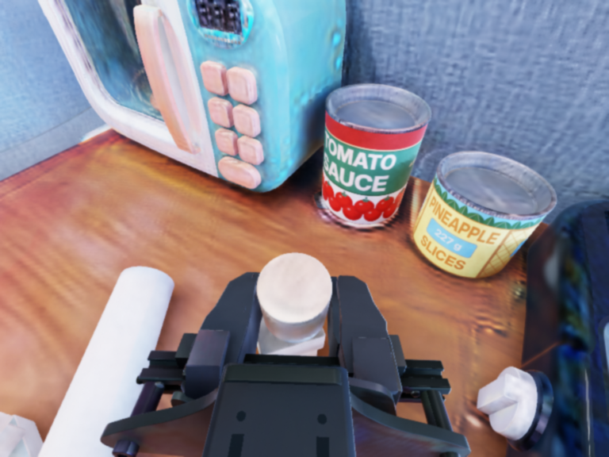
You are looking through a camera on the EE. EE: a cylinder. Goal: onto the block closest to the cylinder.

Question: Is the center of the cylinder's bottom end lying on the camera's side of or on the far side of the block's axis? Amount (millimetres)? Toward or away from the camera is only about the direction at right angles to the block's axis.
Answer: camera's side, 0.5 mm
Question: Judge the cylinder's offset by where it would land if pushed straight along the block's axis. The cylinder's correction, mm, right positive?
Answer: -4.5 mm
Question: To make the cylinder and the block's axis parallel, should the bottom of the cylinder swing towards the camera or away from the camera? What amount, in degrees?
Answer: towards, 8.6°
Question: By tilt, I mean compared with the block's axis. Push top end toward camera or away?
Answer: away
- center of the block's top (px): (285, 317)
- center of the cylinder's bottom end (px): (294, 310)
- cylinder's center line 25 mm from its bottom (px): (294, 289)
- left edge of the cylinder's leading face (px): (263, 311)
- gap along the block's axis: 7.3 mm
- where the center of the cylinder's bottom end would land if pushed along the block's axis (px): (294, 317)
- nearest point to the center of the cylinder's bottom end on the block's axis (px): (285, 310)
